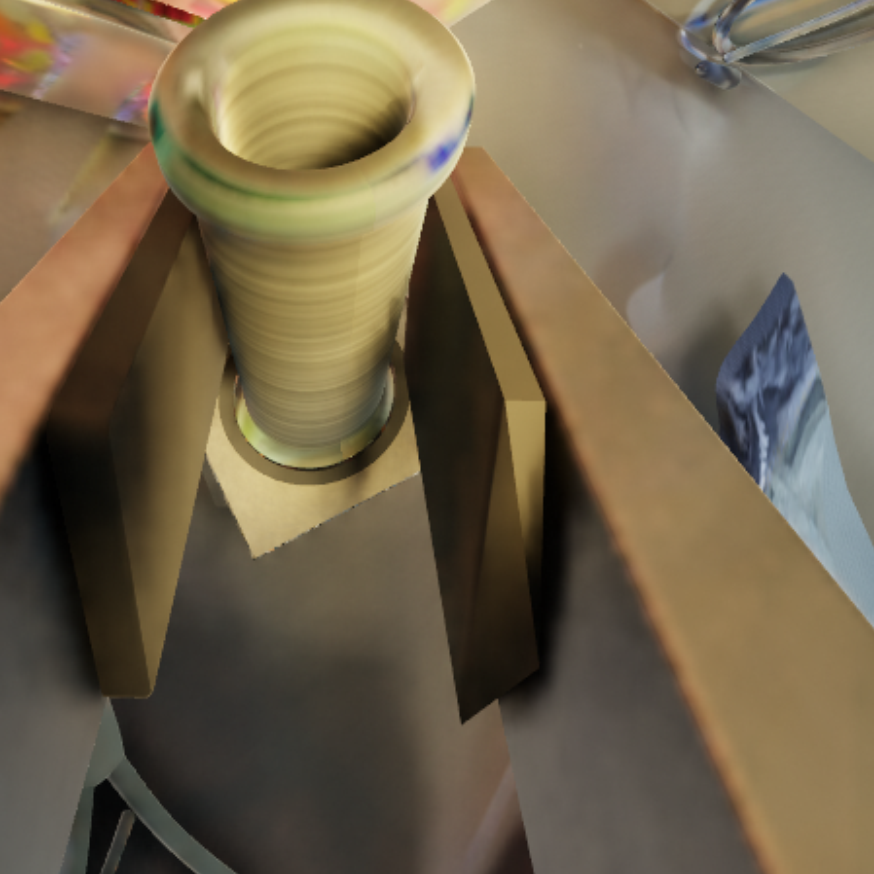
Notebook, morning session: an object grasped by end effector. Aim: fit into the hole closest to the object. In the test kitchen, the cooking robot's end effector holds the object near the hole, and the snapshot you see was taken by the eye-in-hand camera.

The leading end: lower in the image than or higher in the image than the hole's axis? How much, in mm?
0 mm

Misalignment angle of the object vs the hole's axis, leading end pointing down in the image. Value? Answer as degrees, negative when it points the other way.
18

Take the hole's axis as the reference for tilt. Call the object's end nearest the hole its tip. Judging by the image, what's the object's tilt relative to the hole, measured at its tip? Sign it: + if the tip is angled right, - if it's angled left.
5°

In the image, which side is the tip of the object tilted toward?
Right

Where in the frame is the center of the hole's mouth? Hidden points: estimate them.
x=315, y=391

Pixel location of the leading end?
x=313, y=392

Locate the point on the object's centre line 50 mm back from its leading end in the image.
x=293, y=159

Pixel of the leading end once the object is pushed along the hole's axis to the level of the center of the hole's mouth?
x=311, y=391

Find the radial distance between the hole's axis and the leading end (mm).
0 mm
